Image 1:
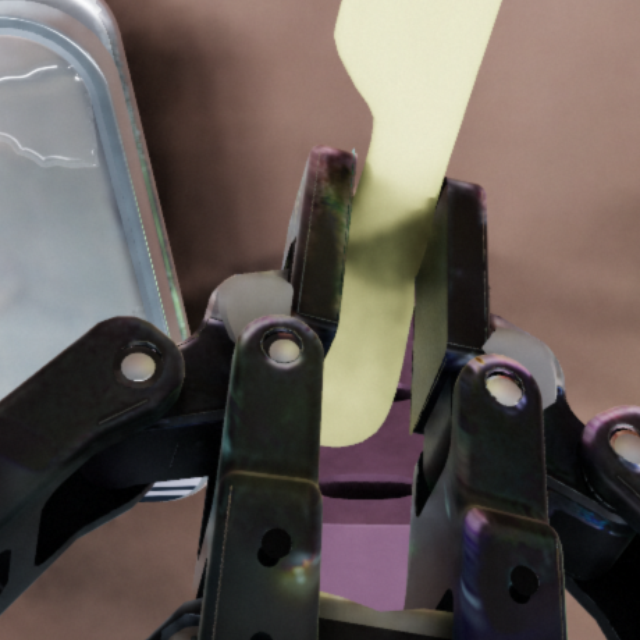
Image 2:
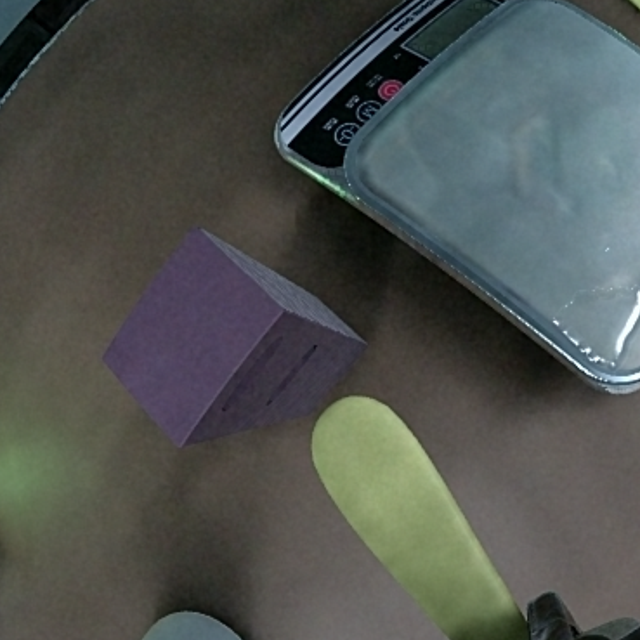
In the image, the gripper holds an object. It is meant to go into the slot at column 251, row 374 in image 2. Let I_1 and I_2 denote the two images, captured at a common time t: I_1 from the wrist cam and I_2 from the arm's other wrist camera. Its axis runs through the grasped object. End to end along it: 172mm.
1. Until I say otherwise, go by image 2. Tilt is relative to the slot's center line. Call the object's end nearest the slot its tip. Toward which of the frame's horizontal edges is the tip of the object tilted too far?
Toward the top edge
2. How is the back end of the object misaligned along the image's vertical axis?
Tilted down
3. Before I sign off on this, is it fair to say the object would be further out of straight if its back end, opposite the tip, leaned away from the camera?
No
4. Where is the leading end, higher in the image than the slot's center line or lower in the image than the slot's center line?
higher
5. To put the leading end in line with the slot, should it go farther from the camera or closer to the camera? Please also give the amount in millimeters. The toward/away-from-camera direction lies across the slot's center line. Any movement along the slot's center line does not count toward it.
farther, 8 mm
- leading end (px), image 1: (322, 441)
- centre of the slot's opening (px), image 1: (366, 486)
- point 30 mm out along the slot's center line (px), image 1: (365, 392)
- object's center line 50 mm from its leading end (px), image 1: (369, 294)
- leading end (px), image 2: (331, 405)
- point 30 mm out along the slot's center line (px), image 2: (340, 458)
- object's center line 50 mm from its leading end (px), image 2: (459, 593)
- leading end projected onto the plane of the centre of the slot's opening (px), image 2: (266, 343)
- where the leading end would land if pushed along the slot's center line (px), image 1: (325, 506)
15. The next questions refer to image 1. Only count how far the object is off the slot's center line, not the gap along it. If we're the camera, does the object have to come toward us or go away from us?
away from us
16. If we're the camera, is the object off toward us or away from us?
toward us
